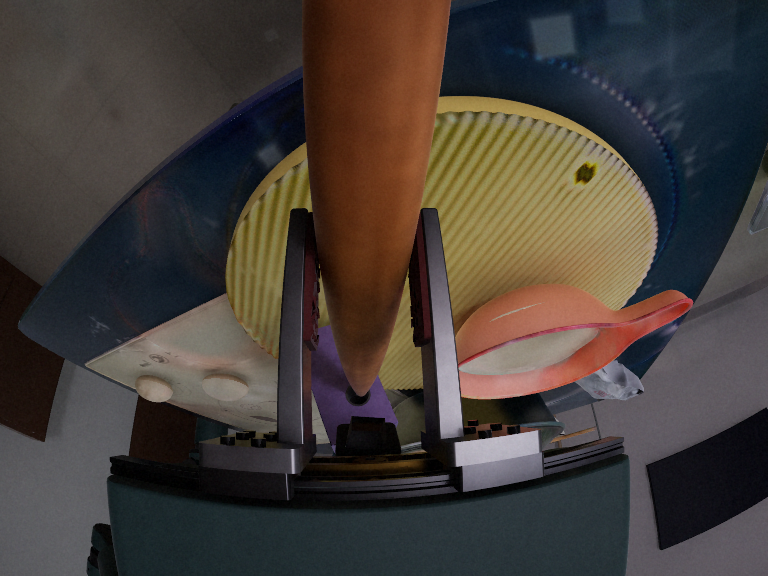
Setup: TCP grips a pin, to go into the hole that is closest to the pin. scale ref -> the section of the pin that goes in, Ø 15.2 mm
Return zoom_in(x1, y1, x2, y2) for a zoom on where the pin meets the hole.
zoom_in(310, 330, 410, 430)
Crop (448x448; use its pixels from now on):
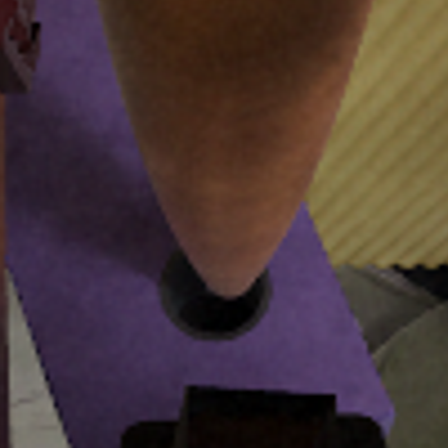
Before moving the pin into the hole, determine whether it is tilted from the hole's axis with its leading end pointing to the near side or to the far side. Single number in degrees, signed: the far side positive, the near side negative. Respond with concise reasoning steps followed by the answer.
If it were straight, the pin would be seen about 18° from end-on
It's seen about 14° from end-on
Its tail end leans 18 - 14 = 4° to the near side, so its leading end points to the far side
Answer: 4
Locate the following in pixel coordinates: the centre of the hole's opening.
(215, 288)
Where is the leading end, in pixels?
(228, 276)
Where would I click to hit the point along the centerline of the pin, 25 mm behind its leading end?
(229, 237)
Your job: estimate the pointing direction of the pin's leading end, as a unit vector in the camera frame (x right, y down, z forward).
[-0.07, 0.51, 0.85]
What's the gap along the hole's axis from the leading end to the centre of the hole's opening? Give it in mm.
Can't tell exactly from this far: probably 0 to 24 mm. A closer look would help.
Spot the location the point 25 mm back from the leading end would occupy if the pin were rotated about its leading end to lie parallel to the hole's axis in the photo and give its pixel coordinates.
(228, 225)
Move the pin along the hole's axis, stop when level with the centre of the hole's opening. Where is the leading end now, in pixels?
(228, 293)
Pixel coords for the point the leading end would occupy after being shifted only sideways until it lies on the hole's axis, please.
(214, 271)
